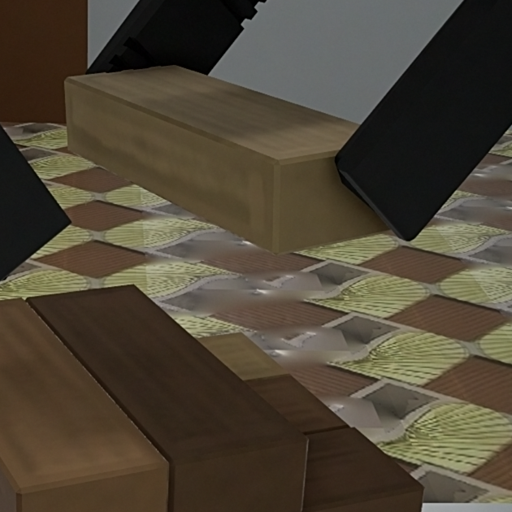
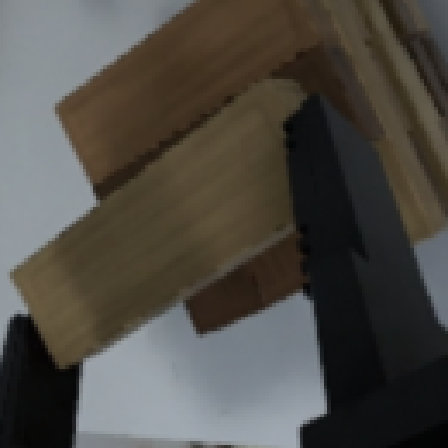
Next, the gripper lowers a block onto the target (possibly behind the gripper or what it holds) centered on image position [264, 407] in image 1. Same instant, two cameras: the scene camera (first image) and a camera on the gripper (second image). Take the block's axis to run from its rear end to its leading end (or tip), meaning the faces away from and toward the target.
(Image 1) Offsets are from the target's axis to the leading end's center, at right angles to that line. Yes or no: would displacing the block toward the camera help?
No
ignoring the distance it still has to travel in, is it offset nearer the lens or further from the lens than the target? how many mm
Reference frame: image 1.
nearer the lens, 2.7 mm
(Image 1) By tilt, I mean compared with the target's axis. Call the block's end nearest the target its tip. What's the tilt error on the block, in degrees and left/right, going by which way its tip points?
3° right
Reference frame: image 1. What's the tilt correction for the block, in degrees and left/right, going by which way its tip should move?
3° left
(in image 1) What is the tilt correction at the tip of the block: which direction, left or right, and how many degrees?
Left, 3°
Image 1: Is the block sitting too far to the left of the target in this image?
Yes
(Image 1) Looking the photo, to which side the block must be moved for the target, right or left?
Right
